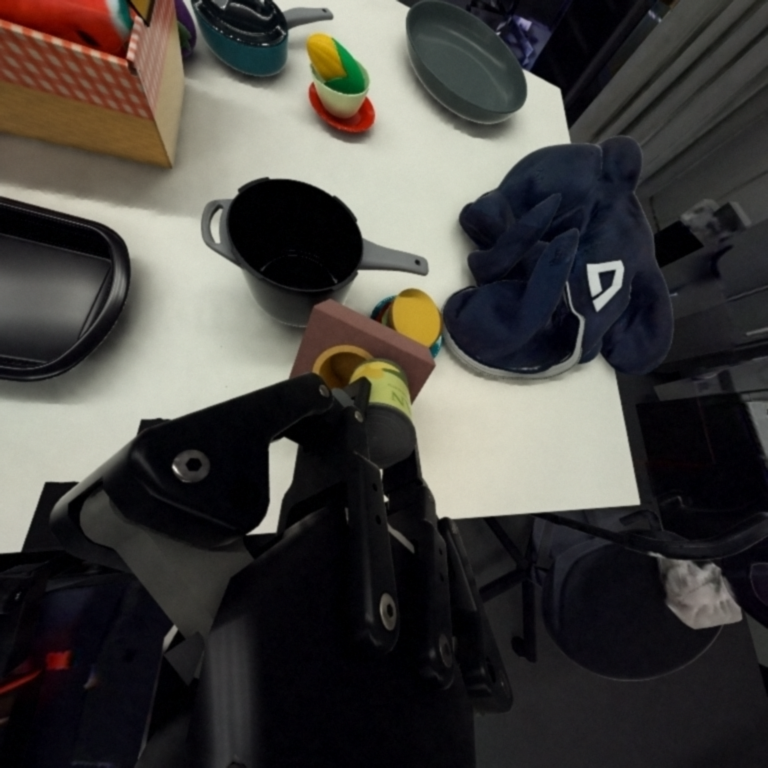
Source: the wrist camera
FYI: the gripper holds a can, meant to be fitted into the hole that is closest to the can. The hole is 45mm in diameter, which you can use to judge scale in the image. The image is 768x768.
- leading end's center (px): (378, 385)
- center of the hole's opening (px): (347, 380)
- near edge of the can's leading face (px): (387, 359)
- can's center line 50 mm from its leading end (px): (375, 426)
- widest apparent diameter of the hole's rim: 60 px
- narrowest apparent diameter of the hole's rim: 53 px
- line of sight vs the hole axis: 26°
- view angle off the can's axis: 28°
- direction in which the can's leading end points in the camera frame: [0.02, -0.46, 0.89]
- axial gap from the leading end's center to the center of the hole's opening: 4.9 mm
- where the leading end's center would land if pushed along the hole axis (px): (379, 382)

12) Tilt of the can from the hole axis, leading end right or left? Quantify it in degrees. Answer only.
left, 3°

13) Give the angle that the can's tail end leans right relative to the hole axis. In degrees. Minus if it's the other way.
3

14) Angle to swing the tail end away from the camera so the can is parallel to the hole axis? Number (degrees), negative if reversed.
-2

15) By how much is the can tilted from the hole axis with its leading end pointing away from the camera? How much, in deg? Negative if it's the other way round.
-2
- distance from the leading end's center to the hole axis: 24.0 mm
